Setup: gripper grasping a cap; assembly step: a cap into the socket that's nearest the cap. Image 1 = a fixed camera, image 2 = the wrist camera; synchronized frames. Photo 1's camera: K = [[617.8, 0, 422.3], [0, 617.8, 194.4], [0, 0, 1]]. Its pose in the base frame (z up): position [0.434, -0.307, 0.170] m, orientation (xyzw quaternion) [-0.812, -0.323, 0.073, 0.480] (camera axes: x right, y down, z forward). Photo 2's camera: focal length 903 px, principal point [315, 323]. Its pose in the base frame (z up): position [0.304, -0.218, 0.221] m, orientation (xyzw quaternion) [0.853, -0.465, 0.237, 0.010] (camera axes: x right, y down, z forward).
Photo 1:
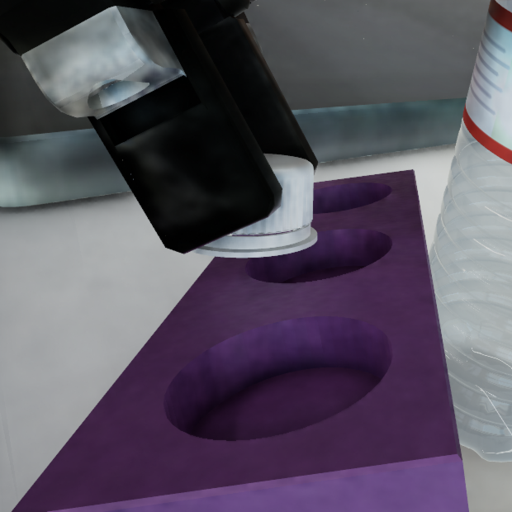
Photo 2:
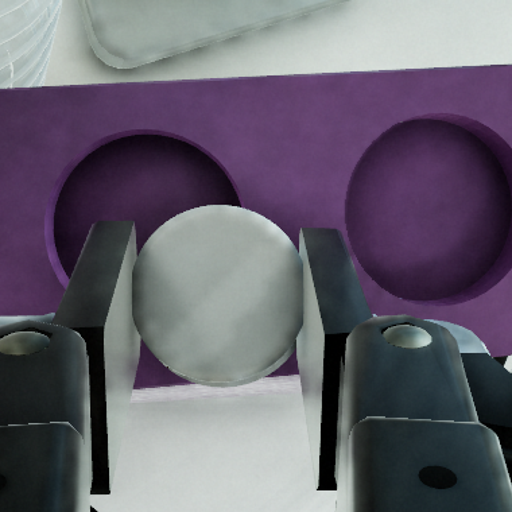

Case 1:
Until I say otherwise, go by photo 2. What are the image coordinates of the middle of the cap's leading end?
[223, 301]
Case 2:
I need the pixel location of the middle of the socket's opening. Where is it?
[147, 231]
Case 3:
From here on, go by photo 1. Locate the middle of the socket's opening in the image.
[319, 253]
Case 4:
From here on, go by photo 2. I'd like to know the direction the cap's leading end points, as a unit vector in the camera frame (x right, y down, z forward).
[-0.06, 0.05, 1.00]
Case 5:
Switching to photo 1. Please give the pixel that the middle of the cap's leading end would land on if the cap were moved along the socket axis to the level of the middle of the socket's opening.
[257, 279]
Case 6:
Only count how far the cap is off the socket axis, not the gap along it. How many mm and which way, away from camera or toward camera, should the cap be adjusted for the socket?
8.4 mm away from the camera.
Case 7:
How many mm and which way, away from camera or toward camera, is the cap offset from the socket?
8.4 mm toward the camera.
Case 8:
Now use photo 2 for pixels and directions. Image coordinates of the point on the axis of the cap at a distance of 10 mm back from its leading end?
[221, 296]
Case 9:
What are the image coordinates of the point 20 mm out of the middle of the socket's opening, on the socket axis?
[141, 233]
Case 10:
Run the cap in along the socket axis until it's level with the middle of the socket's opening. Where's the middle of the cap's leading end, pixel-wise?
[221, 296]
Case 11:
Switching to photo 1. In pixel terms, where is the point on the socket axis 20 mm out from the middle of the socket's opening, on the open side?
[304, 166]
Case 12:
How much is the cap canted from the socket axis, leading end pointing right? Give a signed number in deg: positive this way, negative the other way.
-10.8
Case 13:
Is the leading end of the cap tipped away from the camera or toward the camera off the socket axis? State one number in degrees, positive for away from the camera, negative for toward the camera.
-1.1
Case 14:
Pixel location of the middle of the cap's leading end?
[249, 240]
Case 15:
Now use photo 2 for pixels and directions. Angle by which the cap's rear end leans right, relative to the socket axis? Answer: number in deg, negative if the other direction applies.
-4.1
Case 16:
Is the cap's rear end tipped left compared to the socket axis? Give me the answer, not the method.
Yes
